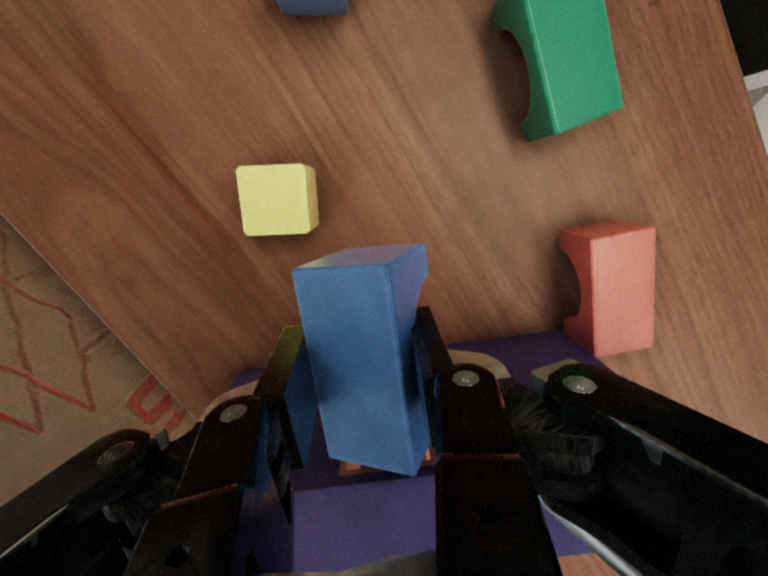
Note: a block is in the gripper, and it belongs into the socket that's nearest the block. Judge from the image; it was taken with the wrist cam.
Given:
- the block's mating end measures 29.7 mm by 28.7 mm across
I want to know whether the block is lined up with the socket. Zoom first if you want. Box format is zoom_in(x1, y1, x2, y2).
zoom_in(240, 146, 670, 576)
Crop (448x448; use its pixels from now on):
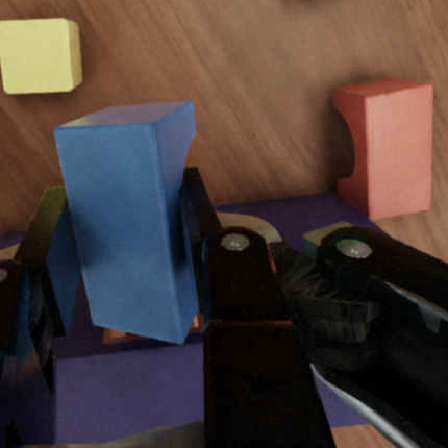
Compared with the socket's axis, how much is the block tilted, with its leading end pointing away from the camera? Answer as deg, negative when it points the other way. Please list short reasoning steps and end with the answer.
If it were straight, the block would be seen about 51° from end-on
It's seen about 53° from end-on
Its rear end leans 53 - 51 = 2° away from the camera, so its leading end points toward the camera
Answer: -2
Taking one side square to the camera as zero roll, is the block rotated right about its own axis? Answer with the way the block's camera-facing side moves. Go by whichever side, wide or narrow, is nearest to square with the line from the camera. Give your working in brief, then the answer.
Across its leading end, its midline runs from [116, 294] to [199, 309]
Square to the camera, that would run from [110, 309] to [200, 293]
So it's rolled about 29° left
Answer: no
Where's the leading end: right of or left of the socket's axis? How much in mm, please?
0.9 mm right
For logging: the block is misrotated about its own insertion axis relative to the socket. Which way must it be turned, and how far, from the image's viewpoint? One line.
counterclockwise 25 degrees
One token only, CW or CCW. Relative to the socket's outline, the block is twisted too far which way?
CW
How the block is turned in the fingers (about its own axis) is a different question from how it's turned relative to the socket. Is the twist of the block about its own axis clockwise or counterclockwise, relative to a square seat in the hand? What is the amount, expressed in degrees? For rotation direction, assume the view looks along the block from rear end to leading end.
26° clockwise
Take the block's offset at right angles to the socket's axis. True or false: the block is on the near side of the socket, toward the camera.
True
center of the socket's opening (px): [152, 301]
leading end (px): [155, 301]
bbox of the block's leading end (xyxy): [91, 268, 212, 347]
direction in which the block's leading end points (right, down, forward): [0.13, 0.96, 0.25]
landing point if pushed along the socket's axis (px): [160, 333]
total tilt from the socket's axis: 2°
